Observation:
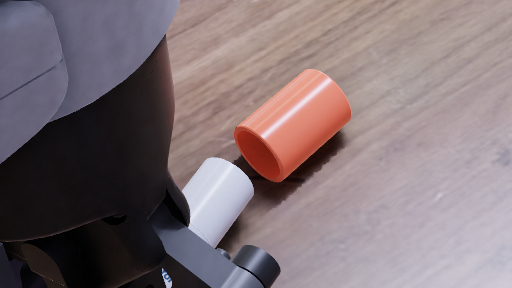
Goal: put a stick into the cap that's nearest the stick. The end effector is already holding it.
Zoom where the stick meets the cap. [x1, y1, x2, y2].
[130, 90, 310, 270]
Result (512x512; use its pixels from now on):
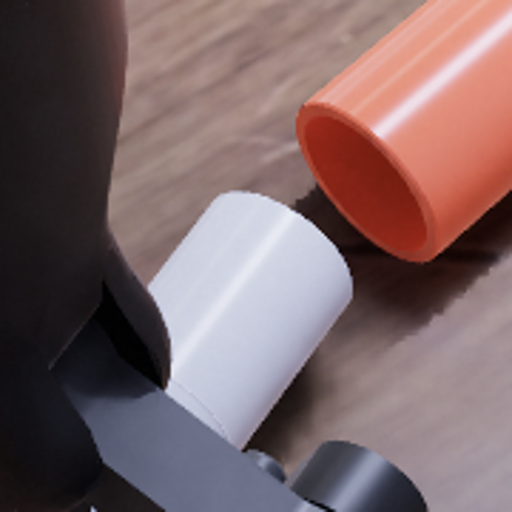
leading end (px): (281, 251)
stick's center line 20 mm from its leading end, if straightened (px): (163, 352)
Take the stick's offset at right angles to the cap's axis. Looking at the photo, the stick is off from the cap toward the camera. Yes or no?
Yes
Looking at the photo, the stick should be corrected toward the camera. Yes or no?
No
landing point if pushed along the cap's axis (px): (369, 175)
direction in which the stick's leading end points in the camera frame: [0.52, -0.69, 0.51]
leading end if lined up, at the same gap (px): (277, 259)
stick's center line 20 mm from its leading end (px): (193, 369)
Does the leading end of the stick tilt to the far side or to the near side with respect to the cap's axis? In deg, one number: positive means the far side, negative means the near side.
8
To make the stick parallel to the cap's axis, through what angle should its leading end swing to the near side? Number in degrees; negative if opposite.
8
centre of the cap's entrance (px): (365, 184)
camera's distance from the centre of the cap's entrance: 48.5 cm
